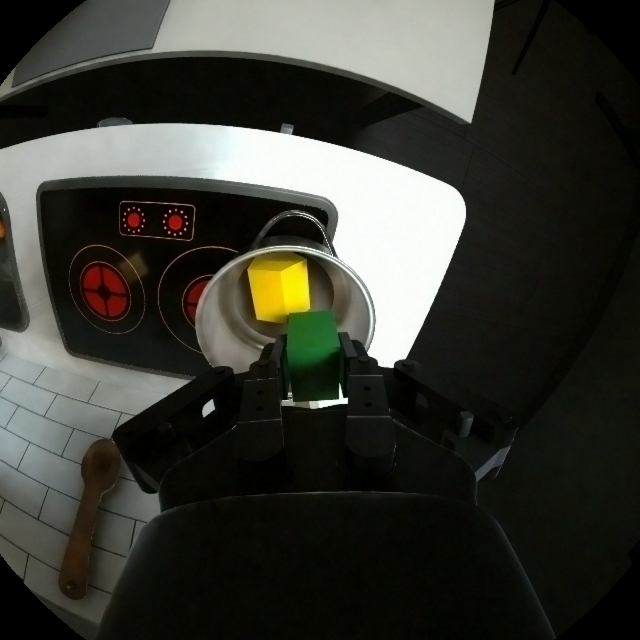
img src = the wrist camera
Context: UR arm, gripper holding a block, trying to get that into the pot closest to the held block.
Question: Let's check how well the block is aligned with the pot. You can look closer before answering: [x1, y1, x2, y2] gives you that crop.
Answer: [140, 100, 500, 460]
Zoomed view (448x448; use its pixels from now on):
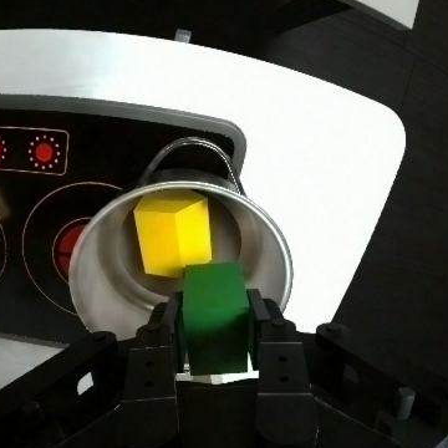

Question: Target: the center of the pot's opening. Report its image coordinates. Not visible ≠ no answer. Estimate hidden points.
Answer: [181, 292]

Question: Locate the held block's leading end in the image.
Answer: [214, 295]

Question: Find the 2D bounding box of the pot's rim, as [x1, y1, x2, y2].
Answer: [73, 187, 288, 366]

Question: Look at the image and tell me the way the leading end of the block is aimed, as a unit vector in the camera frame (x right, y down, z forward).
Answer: [-0.06, -0.50, 0.86]

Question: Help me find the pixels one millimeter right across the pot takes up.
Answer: 1.9

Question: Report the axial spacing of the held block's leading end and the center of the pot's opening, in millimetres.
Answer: 7.2 mm

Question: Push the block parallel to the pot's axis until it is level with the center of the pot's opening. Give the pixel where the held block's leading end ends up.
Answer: [213, 287]

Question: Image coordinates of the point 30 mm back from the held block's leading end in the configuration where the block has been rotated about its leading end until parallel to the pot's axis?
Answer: [221, 335]

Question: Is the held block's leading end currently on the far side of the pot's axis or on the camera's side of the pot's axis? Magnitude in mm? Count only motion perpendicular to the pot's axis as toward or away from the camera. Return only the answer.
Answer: camera's side, 1.2 mm

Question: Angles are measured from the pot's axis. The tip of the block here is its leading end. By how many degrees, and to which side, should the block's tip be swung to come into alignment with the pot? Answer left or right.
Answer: 4 degrees, left

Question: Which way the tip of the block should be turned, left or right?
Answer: It should be turned to the left.

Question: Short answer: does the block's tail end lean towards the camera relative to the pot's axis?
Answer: yes

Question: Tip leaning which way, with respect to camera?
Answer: Away from the camera.

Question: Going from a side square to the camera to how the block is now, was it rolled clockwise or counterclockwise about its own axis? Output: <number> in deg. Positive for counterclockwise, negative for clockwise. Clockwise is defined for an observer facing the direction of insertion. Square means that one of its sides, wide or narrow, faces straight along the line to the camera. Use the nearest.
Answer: -1
